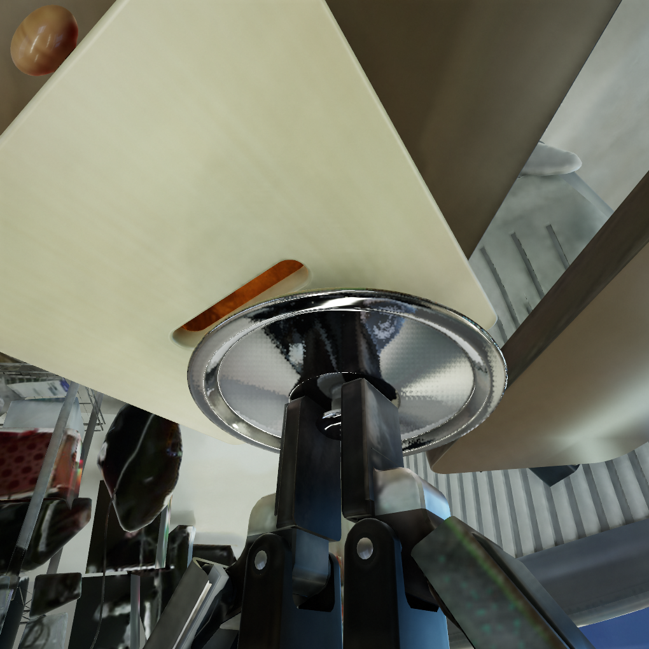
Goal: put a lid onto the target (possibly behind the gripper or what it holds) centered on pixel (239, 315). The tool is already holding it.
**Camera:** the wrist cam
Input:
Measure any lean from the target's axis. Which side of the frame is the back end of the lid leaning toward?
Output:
Left
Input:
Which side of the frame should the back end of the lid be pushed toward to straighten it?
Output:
Right
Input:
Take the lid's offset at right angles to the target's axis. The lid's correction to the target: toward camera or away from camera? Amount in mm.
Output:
Toward camera, 9.0 mm.
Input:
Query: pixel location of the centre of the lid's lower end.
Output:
(333, 391)
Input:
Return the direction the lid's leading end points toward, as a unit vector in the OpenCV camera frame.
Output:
[0.02, -0.76, 0.65]
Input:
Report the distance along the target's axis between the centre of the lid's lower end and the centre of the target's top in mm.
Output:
29.0 mm
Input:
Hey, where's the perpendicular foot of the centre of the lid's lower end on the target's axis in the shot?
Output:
(239, 385)
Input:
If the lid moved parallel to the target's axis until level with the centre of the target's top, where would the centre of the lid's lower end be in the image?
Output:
(322, 325)
